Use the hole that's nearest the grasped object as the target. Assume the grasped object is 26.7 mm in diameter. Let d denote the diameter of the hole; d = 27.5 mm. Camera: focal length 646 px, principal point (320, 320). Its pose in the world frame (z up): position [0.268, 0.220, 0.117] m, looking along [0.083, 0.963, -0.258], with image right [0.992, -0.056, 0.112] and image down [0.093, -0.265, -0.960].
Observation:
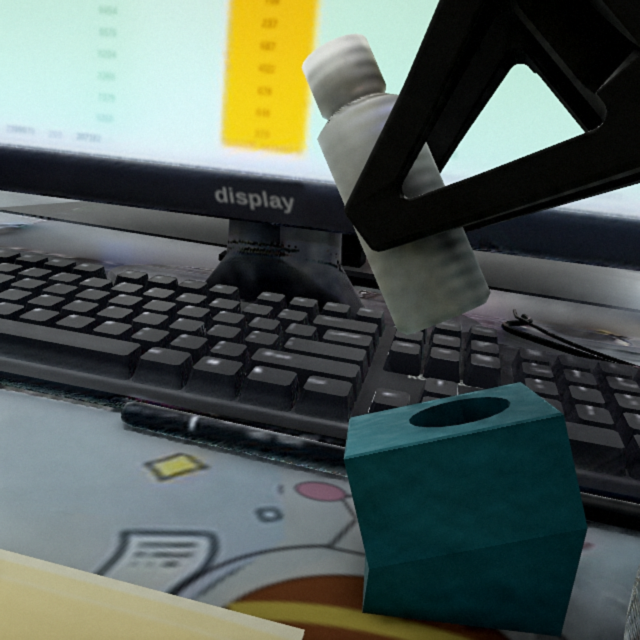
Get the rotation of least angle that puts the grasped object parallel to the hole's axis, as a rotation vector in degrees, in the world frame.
[6, 9, 0]

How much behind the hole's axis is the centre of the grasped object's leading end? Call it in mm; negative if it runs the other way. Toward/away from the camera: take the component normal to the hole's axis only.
0.4

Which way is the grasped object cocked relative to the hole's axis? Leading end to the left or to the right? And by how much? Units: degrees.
10° right

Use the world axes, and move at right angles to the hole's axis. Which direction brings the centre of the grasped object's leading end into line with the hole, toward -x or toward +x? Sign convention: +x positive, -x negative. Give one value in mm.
-1.9

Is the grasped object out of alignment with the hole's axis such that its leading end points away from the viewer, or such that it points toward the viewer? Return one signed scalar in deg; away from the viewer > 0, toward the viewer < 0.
-3

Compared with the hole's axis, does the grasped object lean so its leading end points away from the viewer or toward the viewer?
Toward

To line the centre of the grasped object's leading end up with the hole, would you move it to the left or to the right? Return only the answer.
Left

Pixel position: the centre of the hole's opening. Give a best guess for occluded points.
(458, 411)

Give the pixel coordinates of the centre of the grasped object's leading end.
(446, 318)

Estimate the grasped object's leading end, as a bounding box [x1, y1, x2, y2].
[401, 300, 491, 337]

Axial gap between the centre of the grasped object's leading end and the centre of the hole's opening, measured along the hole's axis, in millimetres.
25.7 mm

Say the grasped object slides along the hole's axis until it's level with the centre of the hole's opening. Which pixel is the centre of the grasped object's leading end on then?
(465, 409)
